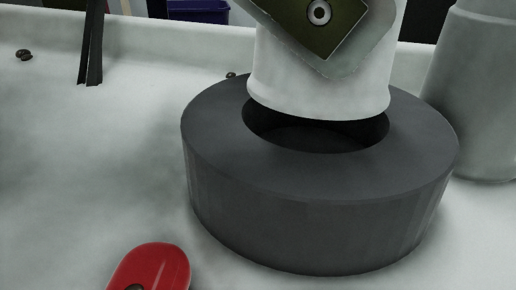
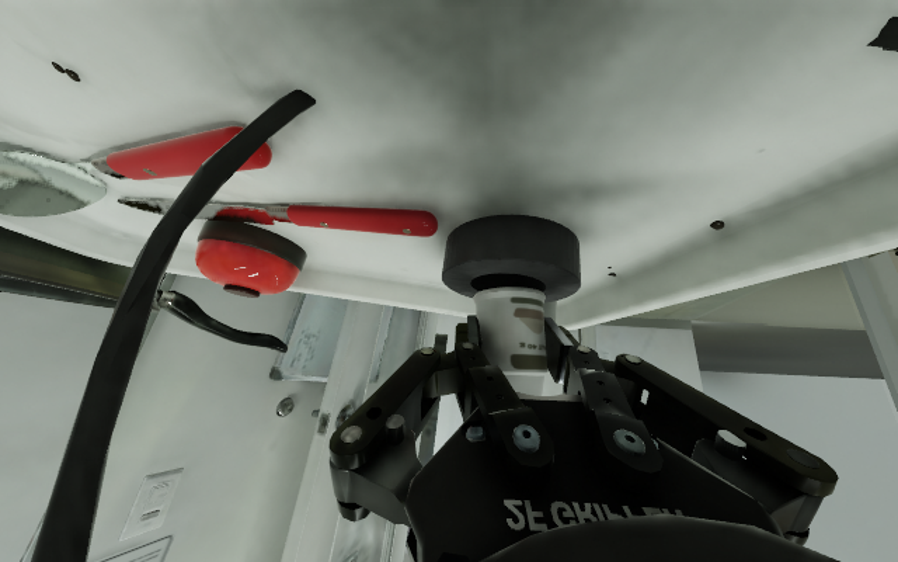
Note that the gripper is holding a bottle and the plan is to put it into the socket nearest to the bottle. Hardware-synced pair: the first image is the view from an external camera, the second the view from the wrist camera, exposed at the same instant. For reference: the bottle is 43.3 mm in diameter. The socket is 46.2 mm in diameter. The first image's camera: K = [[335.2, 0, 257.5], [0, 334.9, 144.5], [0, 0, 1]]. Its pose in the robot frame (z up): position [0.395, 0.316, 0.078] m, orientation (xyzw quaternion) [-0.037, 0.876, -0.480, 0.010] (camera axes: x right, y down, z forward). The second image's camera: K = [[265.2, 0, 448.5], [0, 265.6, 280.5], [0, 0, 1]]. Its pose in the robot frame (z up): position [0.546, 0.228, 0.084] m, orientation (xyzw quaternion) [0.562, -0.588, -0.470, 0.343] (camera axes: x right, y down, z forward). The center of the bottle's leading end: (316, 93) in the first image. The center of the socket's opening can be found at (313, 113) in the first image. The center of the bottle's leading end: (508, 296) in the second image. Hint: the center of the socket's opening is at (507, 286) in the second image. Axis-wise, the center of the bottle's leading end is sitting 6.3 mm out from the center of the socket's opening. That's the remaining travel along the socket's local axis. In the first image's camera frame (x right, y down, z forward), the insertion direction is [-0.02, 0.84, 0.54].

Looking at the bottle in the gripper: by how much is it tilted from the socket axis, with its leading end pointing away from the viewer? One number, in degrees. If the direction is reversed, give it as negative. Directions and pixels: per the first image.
-6
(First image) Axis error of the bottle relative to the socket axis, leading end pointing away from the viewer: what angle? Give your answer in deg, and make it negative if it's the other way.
-6
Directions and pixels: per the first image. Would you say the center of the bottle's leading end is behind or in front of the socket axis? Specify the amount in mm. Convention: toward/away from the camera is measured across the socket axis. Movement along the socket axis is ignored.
Behind, 1.1 mm
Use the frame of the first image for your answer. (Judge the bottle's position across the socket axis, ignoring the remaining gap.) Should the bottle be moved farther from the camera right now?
No
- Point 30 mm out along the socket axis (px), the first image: (325, 14)
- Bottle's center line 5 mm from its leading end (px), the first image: (318, 78)
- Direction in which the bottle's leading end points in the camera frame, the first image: [-0.06, 0.89, 0.46]
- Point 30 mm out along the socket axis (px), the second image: (504, 334)
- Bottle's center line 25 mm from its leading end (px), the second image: (509, 337)
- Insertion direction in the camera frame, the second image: [0.13, -0.94, 0.32]
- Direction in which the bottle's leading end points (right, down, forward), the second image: [0.03, -0.95, 0.30]
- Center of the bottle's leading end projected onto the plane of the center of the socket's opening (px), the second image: (508, 286)
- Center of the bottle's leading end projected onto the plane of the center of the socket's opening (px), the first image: (313, 111)
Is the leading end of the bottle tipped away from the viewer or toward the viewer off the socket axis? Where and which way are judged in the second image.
Toward
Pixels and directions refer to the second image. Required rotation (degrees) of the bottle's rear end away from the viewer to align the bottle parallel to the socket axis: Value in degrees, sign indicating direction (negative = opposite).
-2
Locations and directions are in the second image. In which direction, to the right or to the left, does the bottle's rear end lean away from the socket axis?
Right
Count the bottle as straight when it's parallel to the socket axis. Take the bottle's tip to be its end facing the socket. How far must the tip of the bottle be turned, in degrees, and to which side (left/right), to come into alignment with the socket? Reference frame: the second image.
5 degrees, right
